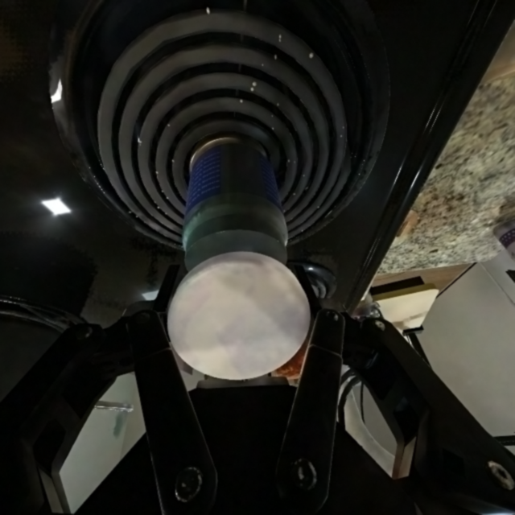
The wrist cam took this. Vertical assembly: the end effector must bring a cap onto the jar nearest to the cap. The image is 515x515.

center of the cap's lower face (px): (239, 313)
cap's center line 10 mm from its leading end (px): (240, 325)
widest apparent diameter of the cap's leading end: 133 px
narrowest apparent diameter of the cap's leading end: 112 px
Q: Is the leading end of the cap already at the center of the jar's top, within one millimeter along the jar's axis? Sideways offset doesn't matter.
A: no
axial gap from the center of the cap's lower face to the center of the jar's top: 29.8 mm
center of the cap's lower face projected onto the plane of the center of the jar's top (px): (237, 264)
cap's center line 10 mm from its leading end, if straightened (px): (240, 332)
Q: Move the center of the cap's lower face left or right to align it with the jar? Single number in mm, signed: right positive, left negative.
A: -0.6
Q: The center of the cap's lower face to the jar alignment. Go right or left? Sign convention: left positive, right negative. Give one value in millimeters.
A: +0.6
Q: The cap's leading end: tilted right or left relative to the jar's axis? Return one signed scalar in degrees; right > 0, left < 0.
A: +1
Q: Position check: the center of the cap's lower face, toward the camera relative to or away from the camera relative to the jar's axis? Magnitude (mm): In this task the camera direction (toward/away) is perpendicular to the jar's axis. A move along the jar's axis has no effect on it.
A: toward, 0.2 mm
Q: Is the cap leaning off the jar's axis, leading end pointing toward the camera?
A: no
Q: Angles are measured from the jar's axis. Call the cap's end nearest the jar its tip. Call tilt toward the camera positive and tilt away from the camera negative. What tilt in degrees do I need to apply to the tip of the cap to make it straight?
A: +33°
